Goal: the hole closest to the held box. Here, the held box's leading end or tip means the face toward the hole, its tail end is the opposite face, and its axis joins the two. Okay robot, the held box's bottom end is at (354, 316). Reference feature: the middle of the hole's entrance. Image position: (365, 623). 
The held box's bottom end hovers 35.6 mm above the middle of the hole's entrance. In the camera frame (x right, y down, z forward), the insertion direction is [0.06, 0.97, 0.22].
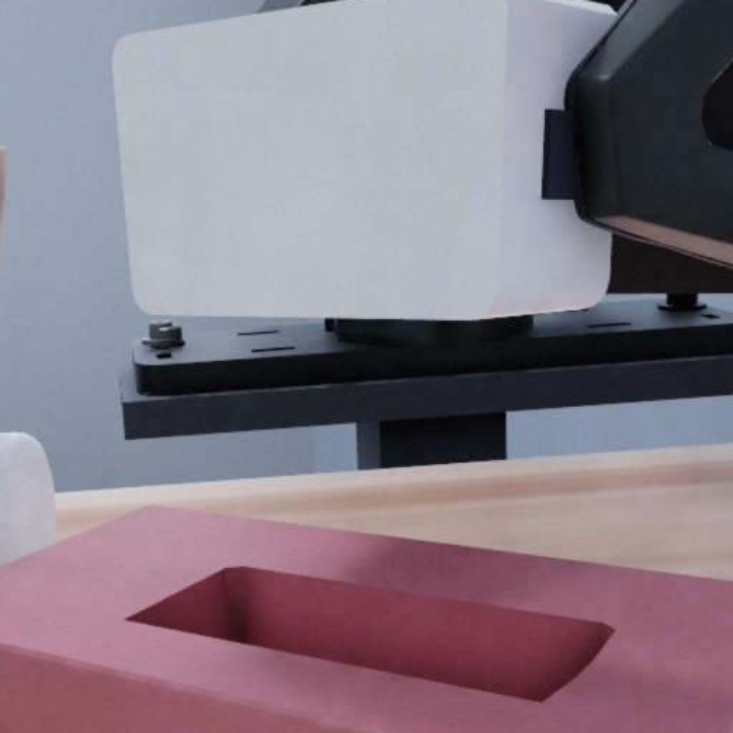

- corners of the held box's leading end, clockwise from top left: (135, 314), (262, 305), (600, 319), (481, 332)
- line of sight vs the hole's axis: 69.6°
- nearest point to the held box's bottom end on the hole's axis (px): (355, 316)
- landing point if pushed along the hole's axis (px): (363, 622)
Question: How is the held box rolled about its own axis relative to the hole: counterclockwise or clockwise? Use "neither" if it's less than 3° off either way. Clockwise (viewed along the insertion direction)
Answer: clockwise
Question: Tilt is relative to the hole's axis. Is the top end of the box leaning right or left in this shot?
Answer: Right.
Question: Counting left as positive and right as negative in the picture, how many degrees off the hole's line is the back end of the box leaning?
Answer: -2.5°
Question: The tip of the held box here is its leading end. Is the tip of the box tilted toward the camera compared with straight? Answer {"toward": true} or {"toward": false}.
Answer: {"toward": true}
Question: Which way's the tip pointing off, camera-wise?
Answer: Toward the camera.
